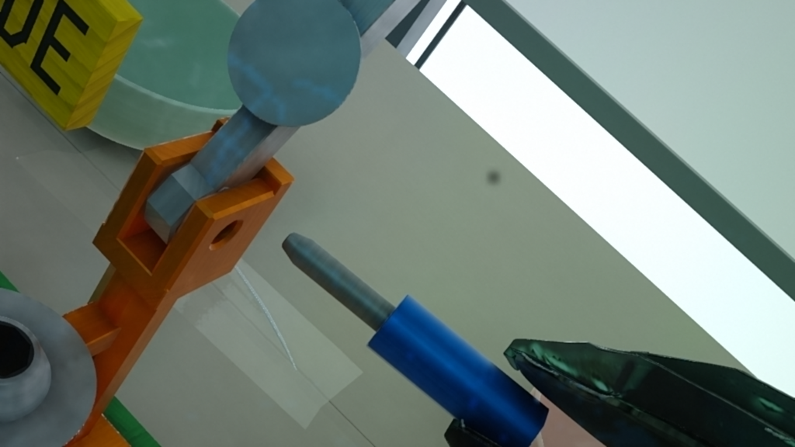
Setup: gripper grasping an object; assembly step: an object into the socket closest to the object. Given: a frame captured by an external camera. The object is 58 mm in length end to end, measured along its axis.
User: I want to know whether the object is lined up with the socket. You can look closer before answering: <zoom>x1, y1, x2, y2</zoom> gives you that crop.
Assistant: <zoom>140, 90, 450, 400</zoom>
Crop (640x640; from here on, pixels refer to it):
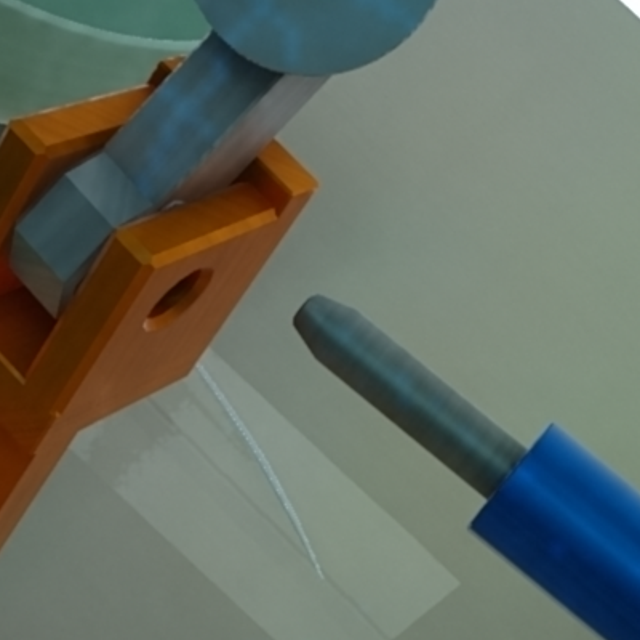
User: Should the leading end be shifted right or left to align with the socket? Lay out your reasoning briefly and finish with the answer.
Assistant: Leading end at [303, 307], socket at [178, 297]
Gap along the axis ≈ 7.7 mm
Pushed straight in, it lands at [246, 248]
Its miss has a component of 83.1 px right
Scale that way ≈ 11.04 px/mm
Offset = 83.1 / 11.04 = 7.5 mm
Final answer: left
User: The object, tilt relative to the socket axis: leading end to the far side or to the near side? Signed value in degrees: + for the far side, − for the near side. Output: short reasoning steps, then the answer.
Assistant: If it were straight, the object would be seen about 77° from end-on
It's seen about 81° from end-on
Its tail end leans 81 - 77 = 4° to the far side, so its leading end points to the near side
Final answer: -4
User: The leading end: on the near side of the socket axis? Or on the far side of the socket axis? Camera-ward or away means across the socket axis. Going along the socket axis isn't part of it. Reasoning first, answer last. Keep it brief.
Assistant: Leading end at [303, 307], socket at [178, 297]
Gap along the axis ≈ 7.7 mm
Pushed straight in, it lands at [246, 248]
Its miss has a component of 10.2 px to the far side
Scale that way ≈ 2.99 px/mm
Offset = 10.2 / 2.99 = 3.4 mm
Final answer: far side
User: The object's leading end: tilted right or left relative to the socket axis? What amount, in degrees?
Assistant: 7° left
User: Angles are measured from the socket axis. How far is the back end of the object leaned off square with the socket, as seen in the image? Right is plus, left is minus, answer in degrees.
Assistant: 7°
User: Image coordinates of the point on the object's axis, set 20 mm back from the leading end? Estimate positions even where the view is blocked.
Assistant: [471, 444]
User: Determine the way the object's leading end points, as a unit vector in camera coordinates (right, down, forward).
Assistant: [-0.78, -0.63, 0.06]
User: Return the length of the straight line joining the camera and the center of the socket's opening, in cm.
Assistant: 15.1 cm
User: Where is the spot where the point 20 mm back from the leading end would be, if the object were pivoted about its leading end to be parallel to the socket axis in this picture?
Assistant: [453, 462]
